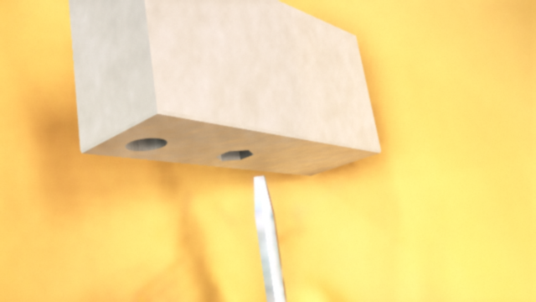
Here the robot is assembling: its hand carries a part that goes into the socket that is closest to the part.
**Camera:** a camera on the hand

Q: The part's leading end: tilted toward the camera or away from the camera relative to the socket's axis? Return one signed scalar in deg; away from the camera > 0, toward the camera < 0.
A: -12
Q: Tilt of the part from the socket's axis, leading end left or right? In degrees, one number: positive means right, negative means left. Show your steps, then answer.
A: Leading end at (259, 176)
20 mm back along its center line: (273, 272)
If it were straight, that would be at (274, 272)
The difference has a component of 1.2 px left
At about 4.91 px/mm, that's 1.2 / 4.91 = 0.2 mm
Its rear end leans asin(0.2 / 20) = 1° that way, so its leading end points right
Final answer: +1
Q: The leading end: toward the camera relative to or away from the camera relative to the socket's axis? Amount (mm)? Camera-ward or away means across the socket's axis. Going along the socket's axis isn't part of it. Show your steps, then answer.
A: Leading end at (259, 176), socket at (234, 155)
Gap along the axis ≈ 5.8 mm
Pushed straight in, it lands at (255, 149)
Its miss has a component of 2.8 px toward the camera
Scale that way ≈ 1.21 px/mm
Offset = 2.8 / 1.21 = 2.3 mm
Final answer: Toward, 2.3 mm
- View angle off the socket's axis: 75 degrees
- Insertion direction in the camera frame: [-0.16, -0.95, 0.25]
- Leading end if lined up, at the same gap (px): (238, 181)
